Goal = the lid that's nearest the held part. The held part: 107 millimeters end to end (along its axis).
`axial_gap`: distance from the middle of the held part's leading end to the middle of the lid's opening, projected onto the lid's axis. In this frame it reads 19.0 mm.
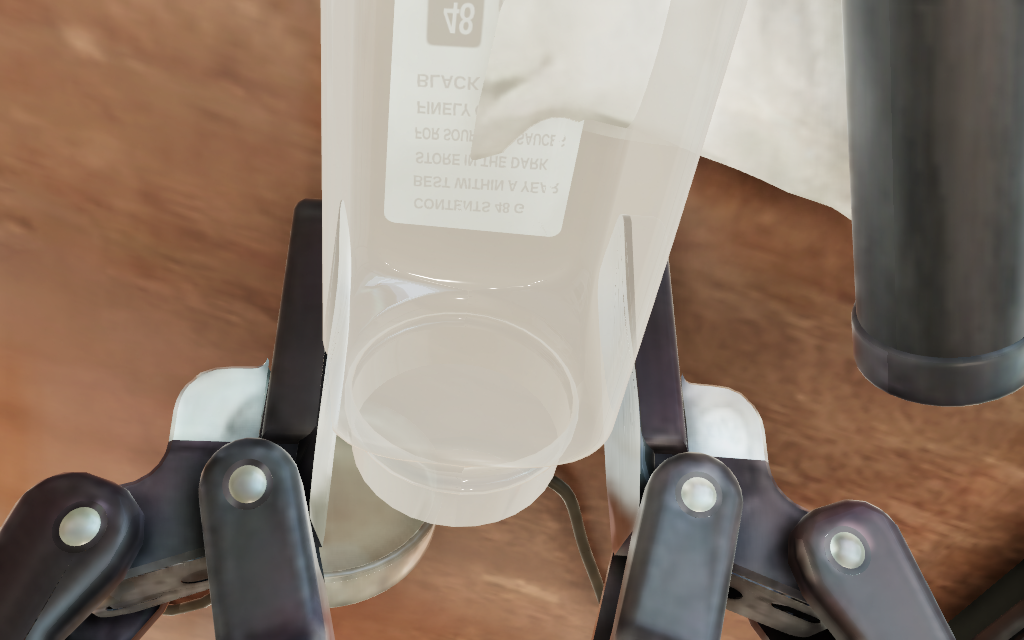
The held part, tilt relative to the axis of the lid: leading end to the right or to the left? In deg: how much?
right, 1°
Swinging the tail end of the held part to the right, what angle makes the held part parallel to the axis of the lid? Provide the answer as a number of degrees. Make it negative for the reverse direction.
1
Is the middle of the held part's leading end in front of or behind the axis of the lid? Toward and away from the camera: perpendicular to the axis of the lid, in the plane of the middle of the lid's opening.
in front
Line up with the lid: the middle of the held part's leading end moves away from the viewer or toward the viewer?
away
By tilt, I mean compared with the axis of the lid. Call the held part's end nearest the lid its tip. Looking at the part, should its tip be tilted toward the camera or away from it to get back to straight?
toward
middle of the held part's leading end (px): [456, 440]
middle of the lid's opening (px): [325, 478]
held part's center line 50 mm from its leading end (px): [489, 211]
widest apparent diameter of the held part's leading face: 208 px
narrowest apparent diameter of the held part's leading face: 160 px
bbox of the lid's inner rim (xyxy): [208, 401, 437, 568]
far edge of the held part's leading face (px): [458, 365]
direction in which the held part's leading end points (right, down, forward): [-0.13, 0.72, 0.68]
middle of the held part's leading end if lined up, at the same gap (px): [327, 406]
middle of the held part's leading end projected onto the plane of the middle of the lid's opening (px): [445, 510]
